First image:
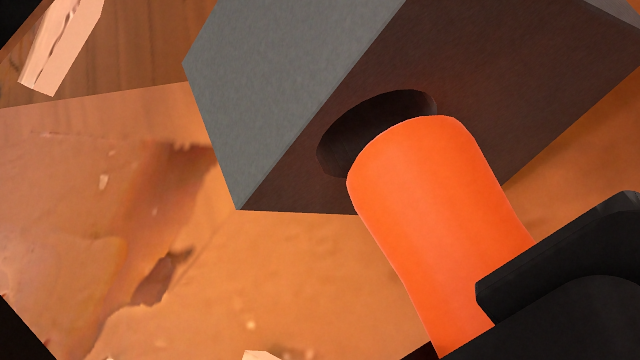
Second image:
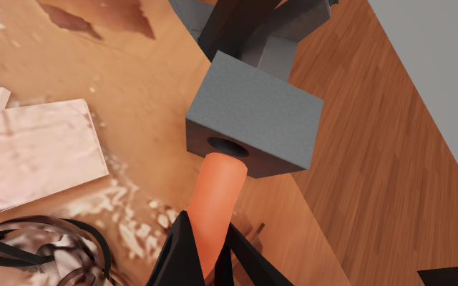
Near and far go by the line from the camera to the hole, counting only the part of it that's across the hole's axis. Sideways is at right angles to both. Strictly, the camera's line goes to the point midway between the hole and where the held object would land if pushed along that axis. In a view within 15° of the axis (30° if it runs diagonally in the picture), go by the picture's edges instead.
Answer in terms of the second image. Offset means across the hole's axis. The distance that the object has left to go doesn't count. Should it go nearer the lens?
Yes

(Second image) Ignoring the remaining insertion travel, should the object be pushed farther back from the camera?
No.

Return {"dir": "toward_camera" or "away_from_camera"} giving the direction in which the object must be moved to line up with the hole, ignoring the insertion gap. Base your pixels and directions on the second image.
{"dir": "toward_camera"}

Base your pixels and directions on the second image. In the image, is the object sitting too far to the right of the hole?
Yes

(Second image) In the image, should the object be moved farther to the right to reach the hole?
No

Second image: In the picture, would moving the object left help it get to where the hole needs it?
Yes
